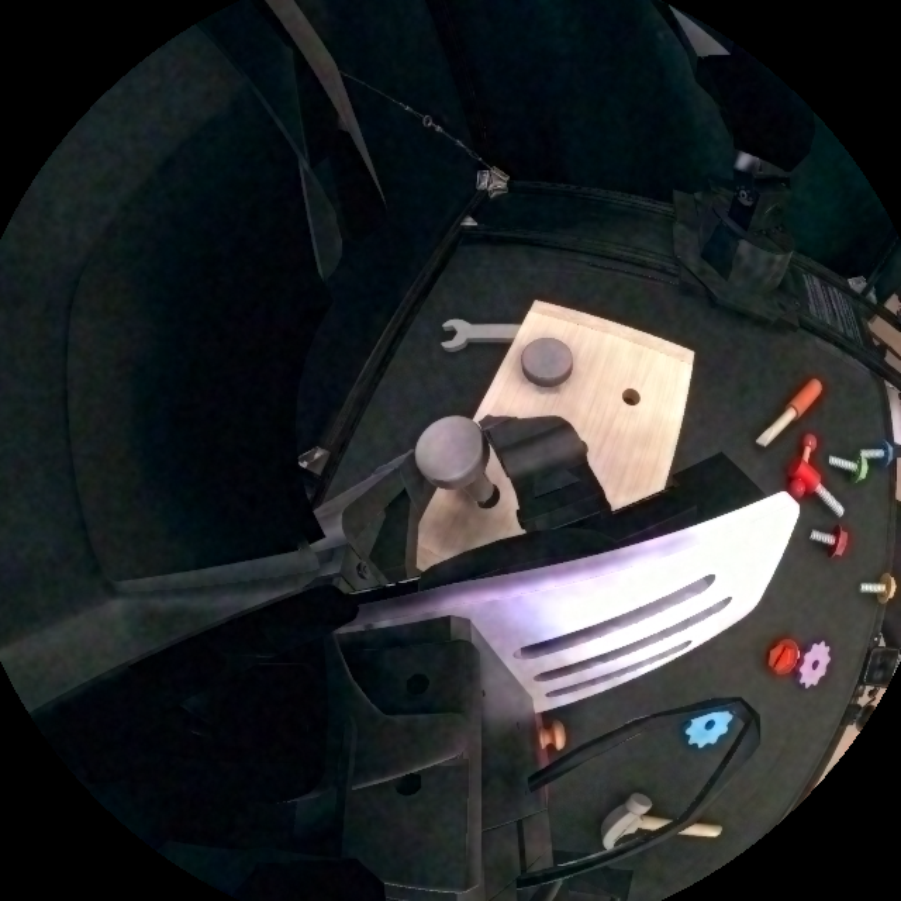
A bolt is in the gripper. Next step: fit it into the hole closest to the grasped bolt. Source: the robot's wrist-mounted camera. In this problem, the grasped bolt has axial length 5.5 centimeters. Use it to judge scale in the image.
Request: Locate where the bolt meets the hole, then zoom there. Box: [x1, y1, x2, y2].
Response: [380, 380, 530, 530]
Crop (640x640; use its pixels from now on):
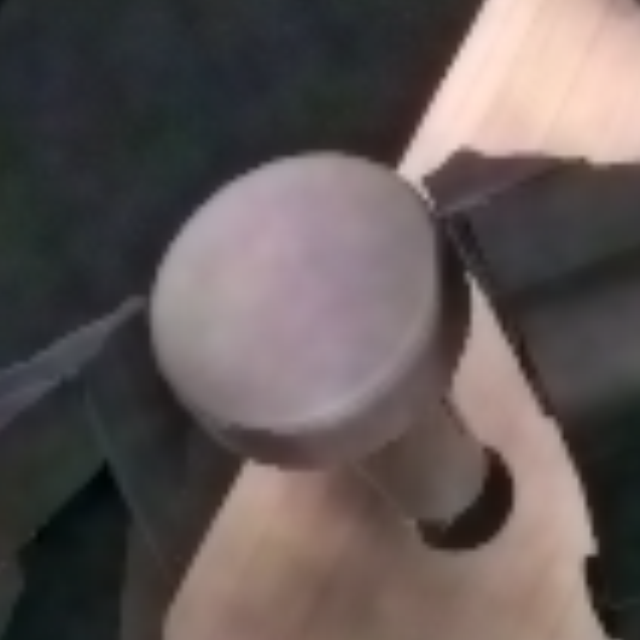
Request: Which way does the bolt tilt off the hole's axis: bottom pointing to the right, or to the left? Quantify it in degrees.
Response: Right, 6°
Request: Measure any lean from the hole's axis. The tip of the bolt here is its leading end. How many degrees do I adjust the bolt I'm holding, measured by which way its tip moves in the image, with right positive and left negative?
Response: -6°
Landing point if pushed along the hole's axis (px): (439, 477)
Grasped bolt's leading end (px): (436, 473)
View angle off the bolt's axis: 27°
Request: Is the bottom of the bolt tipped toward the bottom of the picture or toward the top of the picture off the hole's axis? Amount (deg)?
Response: Down, 8°
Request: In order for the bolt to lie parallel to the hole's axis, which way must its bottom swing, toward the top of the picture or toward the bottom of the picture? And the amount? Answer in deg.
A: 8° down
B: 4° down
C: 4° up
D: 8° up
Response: D
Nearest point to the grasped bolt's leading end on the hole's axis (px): (453, 490)
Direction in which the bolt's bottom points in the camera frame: [0.35, 0.46, 0.82]
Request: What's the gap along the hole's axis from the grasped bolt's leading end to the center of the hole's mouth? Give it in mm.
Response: Hard to tell at this size: probably 0 to 10 mm. A closer look would settle it.
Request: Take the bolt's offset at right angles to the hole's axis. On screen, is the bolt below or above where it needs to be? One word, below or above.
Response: above
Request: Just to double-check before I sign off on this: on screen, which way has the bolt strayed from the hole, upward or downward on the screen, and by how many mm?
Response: Upward, 2.5 mm
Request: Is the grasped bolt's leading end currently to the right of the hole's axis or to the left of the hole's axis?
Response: Left
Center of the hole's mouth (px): (456, 494)
